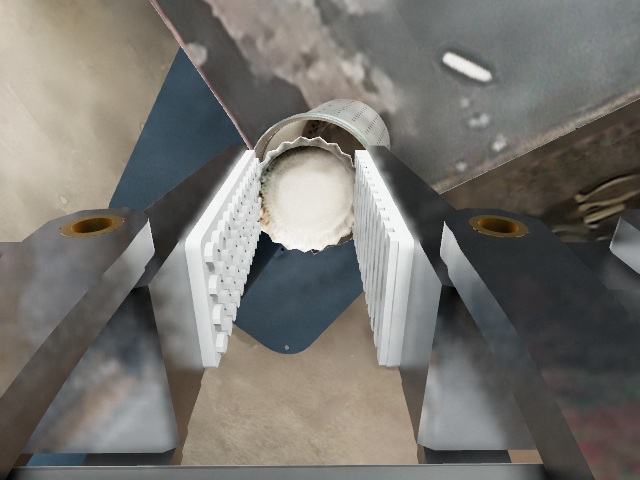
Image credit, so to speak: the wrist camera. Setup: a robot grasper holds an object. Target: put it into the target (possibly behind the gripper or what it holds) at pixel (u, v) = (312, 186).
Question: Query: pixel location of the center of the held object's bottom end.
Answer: (307, 191)
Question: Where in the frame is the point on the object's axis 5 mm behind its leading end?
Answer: (306, 196)
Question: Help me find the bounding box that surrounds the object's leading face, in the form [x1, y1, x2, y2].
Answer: [259, 142, 355, 237]
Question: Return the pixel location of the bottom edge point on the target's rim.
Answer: (312, 246)
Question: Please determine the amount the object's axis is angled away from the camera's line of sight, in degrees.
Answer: 14°
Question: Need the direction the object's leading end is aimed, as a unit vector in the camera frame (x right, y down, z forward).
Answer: [-0.01, -0.35, 0.94]
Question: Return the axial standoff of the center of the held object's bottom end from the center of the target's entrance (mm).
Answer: 6 mm
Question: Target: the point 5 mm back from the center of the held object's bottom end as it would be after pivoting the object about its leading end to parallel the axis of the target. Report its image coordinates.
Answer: (302, 198)
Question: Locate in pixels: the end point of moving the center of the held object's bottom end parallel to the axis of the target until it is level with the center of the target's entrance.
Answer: (312, 185)
